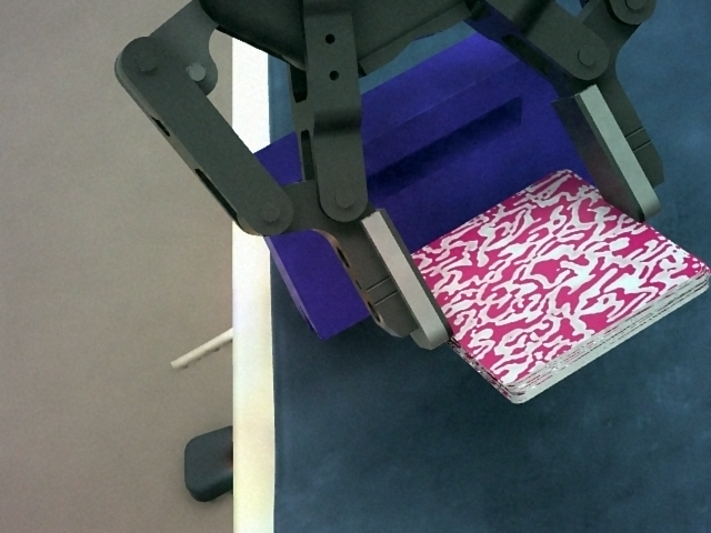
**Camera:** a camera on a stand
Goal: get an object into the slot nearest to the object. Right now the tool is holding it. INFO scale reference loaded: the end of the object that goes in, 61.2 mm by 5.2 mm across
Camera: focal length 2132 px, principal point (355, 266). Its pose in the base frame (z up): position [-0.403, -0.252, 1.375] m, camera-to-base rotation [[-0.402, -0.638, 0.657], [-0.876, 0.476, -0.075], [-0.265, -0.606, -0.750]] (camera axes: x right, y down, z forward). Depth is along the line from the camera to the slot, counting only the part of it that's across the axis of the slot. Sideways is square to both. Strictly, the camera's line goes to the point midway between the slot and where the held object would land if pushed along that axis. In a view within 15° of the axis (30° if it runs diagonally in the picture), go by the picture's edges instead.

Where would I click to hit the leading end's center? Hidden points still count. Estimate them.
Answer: (472, 226)
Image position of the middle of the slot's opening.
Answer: (426, 160)
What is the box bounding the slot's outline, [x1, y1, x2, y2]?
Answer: [327, 99, 522, 222]
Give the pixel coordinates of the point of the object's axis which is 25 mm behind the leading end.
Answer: (509, 254)
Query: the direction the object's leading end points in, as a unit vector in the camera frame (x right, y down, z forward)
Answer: [-0.34, -0.31, 0.89]
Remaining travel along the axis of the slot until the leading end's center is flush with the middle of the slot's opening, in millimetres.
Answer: 32 mm
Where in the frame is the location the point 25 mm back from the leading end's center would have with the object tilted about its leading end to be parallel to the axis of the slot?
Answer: (508, 271)
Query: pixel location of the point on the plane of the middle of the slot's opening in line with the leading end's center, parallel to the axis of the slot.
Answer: (430, 173)
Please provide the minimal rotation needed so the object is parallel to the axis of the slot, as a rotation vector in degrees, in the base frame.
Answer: [-1, -11, -5]
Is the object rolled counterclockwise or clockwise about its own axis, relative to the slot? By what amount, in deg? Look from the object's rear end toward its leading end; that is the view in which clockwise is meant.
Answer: clockwise, 0.4°
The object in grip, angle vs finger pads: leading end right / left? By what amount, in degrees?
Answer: left, 0.1°
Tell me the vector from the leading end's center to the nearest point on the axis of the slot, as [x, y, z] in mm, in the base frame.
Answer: [1.0, -0.3, 4.4]
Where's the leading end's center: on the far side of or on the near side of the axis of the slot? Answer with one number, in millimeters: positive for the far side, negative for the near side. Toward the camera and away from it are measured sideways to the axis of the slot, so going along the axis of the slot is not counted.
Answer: 4
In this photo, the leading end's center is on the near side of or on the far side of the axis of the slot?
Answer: far side
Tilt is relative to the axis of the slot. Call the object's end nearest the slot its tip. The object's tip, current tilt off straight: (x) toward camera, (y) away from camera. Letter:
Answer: y
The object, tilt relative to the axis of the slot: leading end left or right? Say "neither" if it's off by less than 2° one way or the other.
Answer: left
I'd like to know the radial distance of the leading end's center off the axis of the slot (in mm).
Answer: 5 mm
